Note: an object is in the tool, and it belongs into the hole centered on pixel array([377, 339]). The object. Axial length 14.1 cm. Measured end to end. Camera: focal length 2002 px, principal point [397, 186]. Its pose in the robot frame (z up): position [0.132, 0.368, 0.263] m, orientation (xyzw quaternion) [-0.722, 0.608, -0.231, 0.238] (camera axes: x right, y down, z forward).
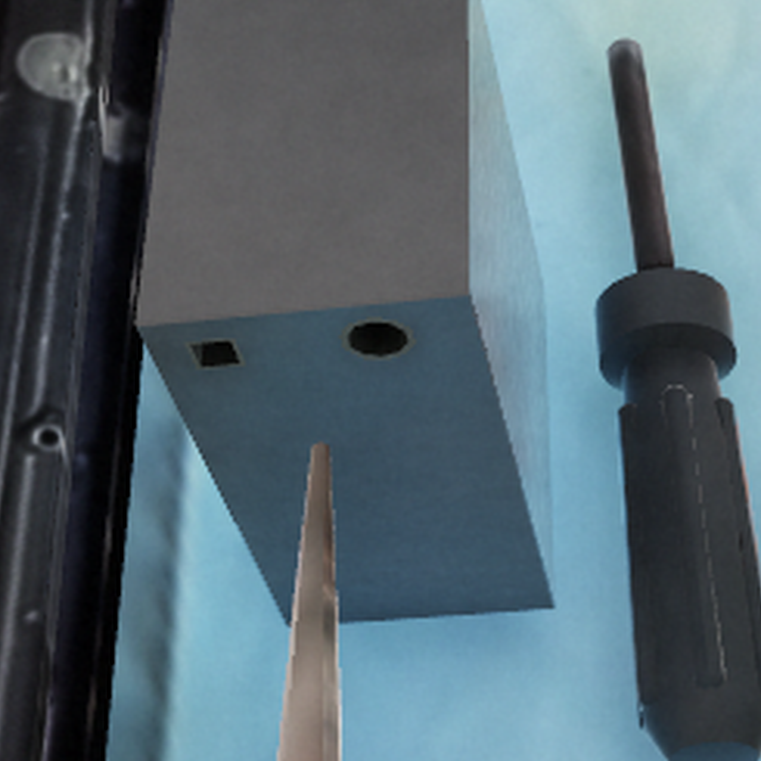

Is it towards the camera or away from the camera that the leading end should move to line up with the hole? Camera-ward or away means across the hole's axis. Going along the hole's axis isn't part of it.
towards
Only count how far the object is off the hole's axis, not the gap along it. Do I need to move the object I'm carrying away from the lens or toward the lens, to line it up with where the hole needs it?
I need to move it toward the lens.
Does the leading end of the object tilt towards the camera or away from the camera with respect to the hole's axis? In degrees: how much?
away, 12 degrees
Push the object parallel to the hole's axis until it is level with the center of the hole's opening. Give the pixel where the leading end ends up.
[325, 354]
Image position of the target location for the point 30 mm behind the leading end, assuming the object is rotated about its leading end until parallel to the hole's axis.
[308, 702]
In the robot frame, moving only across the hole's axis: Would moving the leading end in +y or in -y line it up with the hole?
-y
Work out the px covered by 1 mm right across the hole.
8.8
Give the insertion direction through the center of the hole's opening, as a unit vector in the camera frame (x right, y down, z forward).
[0.02, -0.78, 0.62]
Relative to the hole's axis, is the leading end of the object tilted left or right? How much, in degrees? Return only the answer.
left, 1 degree
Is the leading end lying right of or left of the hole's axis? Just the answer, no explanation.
left
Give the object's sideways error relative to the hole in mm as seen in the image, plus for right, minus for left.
-5.9 mm
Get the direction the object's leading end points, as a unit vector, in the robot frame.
[0.97, 0.14, -0.21]
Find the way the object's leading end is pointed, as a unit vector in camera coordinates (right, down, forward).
[0.00, -0.63, 0.77]
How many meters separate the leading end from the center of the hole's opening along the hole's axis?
0.0125 m
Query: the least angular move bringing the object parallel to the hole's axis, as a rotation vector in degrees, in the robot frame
[2, -12, -1]
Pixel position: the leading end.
[321, 448]
